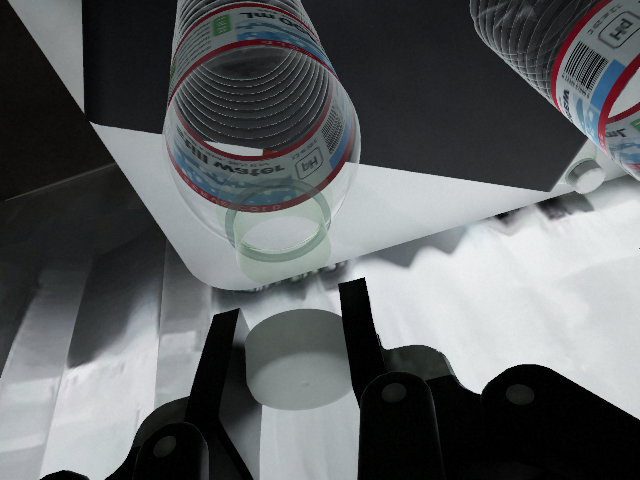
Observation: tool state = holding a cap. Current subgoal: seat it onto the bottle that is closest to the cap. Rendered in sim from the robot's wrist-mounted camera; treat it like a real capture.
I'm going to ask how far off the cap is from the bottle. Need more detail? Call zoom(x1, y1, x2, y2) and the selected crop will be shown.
zoom(100, 120, 460, 480)
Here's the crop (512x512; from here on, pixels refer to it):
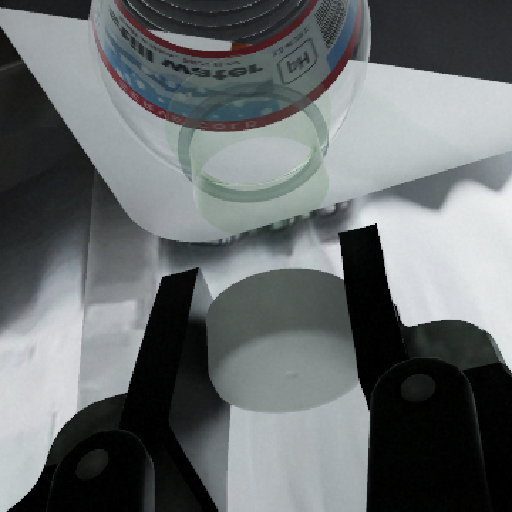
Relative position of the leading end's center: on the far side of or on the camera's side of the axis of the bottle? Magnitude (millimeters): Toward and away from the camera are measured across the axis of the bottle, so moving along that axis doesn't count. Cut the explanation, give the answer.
16.6 mm to the far side
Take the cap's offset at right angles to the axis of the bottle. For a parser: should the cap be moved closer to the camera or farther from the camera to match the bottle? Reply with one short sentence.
It should be moved closer to the camera.
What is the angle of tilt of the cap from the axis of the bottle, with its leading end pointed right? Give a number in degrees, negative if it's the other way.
3
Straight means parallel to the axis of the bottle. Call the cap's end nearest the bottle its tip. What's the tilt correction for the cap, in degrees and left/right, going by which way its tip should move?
3° left
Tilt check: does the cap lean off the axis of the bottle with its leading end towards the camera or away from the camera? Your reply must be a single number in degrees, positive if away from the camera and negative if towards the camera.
0
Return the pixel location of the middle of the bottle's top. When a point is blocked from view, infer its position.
[254, 149]
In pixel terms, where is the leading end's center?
[284, 318]
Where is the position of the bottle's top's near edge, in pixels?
[243, 88]
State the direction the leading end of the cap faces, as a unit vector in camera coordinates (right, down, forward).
[-0.13, -0.68, 0.73]
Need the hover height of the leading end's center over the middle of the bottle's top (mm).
26.8
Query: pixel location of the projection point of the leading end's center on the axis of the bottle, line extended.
[274, 258]
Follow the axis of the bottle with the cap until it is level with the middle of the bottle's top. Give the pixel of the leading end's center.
[265, 210]
